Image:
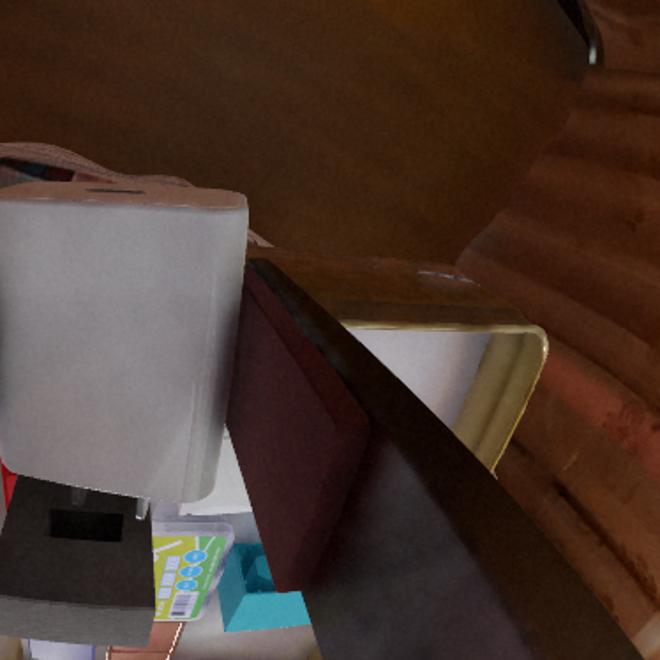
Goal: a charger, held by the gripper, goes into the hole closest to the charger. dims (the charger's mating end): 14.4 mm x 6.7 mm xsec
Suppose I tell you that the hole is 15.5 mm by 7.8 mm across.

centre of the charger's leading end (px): [111, 508]
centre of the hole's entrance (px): [84, 525]
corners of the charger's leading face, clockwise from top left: [81, 492], [149, 506], [142, 525], [72, 510]
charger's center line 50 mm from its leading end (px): [112, 262]
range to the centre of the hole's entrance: 9.7 cm
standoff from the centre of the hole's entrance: 3 mm
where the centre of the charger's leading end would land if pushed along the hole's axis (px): [110, 519]
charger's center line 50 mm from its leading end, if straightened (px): [130, 264]

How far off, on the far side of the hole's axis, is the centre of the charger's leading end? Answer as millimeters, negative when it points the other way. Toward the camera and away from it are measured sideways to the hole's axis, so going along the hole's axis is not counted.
2

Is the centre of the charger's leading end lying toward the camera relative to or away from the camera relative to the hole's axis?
away

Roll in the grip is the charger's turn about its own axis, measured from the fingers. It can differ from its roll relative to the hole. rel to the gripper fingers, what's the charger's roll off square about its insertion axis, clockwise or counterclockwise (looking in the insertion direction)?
clockwise

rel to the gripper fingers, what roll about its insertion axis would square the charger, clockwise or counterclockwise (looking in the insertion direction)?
counterclockwise

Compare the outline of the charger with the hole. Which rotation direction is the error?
Clockwise

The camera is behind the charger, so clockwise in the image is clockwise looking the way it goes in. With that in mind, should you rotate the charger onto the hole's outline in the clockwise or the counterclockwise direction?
Rotate it in the counterclockwise direction.

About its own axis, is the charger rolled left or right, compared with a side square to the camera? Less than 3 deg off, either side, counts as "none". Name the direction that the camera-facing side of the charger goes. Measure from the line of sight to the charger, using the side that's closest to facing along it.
left

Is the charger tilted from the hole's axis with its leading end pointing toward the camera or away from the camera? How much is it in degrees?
toward, 1 deg
